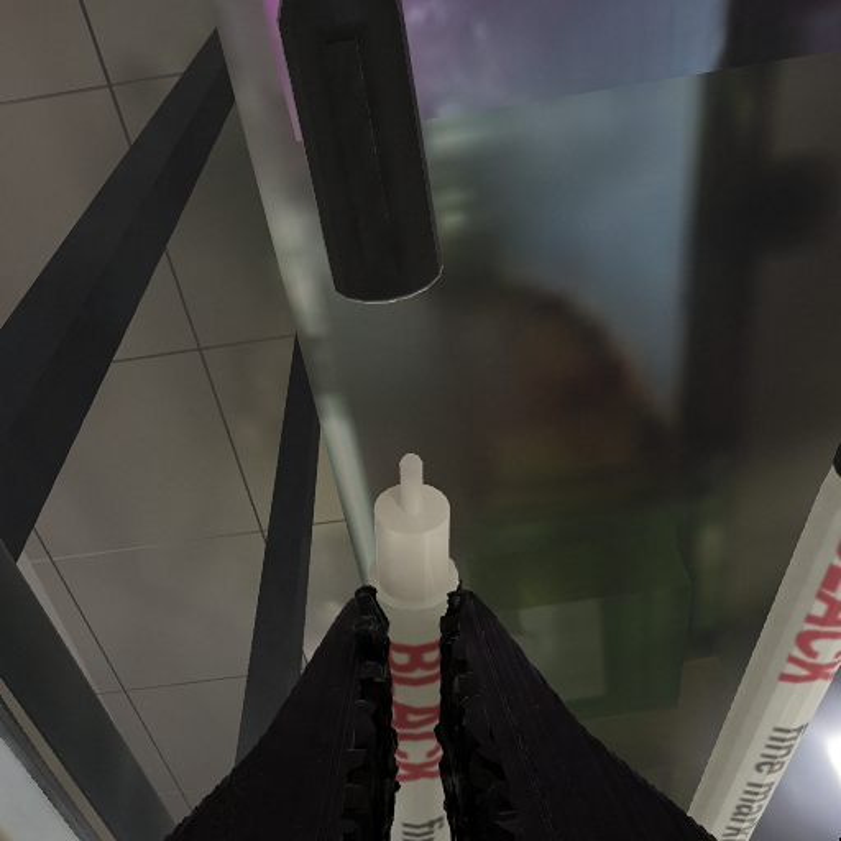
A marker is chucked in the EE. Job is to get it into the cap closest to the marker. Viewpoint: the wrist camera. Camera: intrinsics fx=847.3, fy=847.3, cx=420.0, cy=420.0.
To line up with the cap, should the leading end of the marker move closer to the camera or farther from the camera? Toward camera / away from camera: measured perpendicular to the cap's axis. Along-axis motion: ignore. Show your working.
Leading end at (411, 455), cap at (387, 277)
Gap along the axis ≈ 13.8 mm
Pushed straight in, it lands at (386, 330)
Its miss has a component of 51.0 px closer to the camera
Scale that way ≈ 5.38 px/mm
Offset = 51.0 / 5.38 = 9.5 mm
So: Farther

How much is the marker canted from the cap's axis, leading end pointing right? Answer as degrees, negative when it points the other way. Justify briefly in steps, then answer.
Leading end at (411, 455)
50 mm back along its center line: (416, 757)
If it were straight, that would be at (468, 753)
The difference has a component of 52.0 px left
At about 7.76 px/mm, that's 52.0 / 7.76 = 6.7 mm
Its rear end leans asin(6.7 / 50) = 8° that way, so its leading end points right
So: 8
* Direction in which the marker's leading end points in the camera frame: [-0.01, -0.80, -0.60]
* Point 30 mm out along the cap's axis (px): (431, 512)
